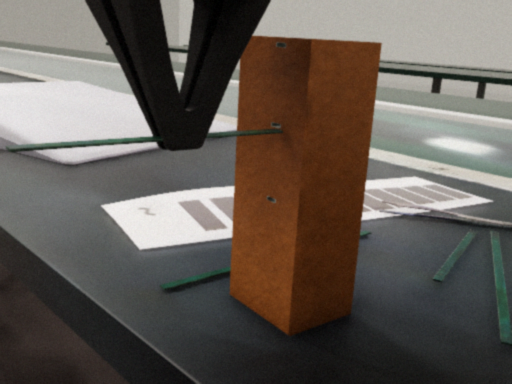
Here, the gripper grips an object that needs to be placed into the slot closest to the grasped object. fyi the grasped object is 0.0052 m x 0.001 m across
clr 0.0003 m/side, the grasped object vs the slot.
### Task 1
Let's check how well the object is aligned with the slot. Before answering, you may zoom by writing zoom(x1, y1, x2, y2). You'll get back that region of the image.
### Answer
zoom(210, 100, 310, 200)
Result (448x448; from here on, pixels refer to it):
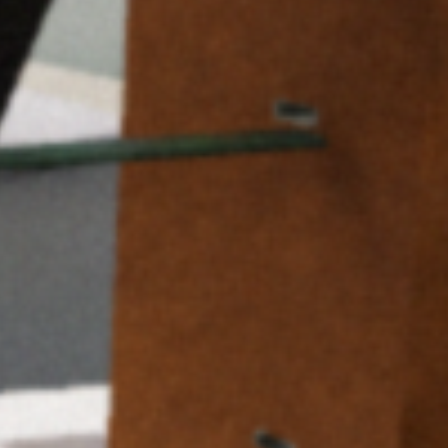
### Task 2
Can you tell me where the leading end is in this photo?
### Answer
(310, 137)
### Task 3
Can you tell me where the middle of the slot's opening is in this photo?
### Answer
(295, 113)
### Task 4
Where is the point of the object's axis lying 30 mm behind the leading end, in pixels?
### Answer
(47, 155)
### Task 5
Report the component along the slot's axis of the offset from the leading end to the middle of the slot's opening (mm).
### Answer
0.6 mm
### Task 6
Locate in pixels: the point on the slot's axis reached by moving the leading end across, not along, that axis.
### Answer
(291, 113)
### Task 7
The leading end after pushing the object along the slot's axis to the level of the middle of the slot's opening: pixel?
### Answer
(315, 137)
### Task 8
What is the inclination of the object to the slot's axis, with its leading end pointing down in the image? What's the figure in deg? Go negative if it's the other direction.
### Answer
0
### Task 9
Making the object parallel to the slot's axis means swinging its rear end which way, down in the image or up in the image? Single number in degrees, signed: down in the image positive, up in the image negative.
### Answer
0
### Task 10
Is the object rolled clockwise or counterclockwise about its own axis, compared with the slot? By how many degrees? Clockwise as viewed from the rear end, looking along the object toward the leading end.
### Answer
Unclear from this view: probably between 10° clockwise and 22° counterclockwise. I'd look again from closer, or from another side.
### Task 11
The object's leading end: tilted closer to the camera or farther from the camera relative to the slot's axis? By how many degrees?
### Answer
0°
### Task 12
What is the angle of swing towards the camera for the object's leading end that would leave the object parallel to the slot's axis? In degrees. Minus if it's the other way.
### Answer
0
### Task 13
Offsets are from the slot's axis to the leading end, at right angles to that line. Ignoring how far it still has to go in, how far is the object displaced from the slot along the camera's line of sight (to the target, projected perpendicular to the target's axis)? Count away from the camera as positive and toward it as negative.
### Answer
-2.7 mm
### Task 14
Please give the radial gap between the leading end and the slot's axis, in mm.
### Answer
3.7 mm
